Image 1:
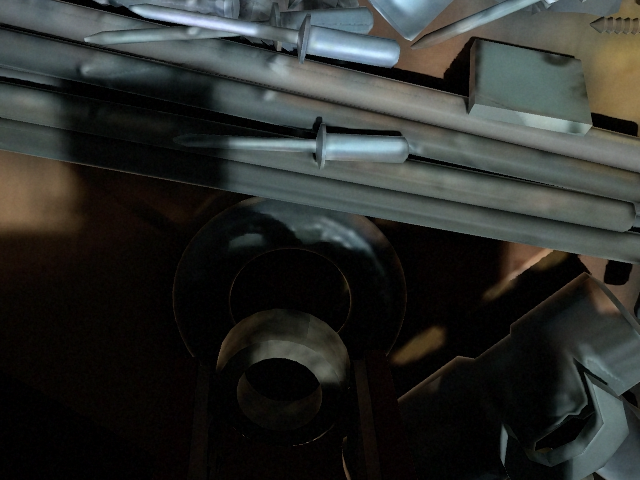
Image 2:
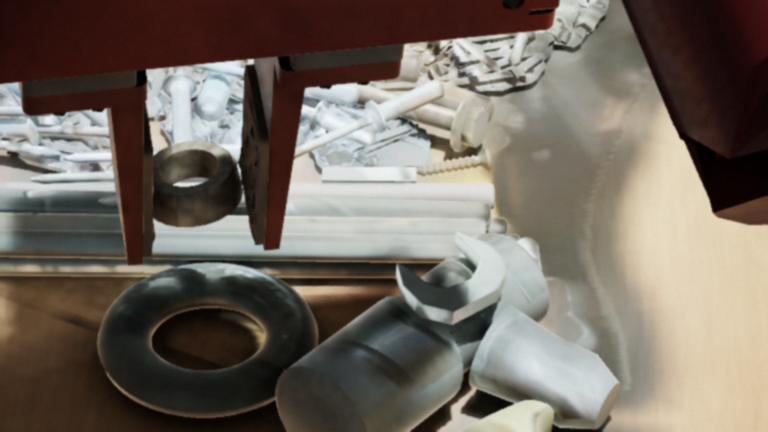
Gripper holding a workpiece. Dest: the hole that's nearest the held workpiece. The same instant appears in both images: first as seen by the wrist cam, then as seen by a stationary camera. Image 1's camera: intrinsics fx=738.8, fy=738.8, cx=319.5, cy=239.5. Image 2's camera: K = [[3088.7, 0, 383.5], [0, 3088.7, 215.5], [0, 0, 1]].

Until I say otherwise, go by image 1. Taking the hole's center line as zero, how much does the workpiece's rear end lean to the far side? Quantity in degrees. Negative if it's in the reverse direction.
-1

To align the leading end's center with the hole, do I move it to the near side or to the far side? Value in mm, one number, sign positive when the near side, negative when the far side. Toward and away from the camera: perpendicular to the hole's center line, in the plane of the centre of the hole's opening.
-7.0

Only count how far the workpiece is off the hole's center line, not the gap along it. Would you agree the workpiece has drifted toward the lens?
Yes

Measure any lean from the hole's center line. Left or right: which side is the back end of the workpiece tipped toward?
Left

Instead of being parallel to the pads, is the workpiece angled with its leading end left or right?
right
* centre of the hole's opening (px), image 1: (290, 312)
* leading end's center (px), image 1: (284, 367)
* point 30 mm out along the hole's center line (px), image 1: (290, 392)
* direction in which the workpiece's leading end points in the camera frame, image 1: [0.05, -0.37, 0.93]
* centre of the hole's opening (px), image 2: (207, 323)
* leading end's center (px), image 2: (193, 196)
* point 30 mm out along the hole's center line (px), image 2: (202, 223)
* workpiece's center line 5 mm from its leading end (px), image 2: (190, 179)
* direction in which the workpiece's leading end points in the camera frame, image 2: [0.09, 0.78, 0.62]
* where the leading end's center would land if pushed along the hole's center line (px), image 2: (199, 304)
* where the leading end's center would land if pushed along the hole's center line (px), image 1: (285, 283)
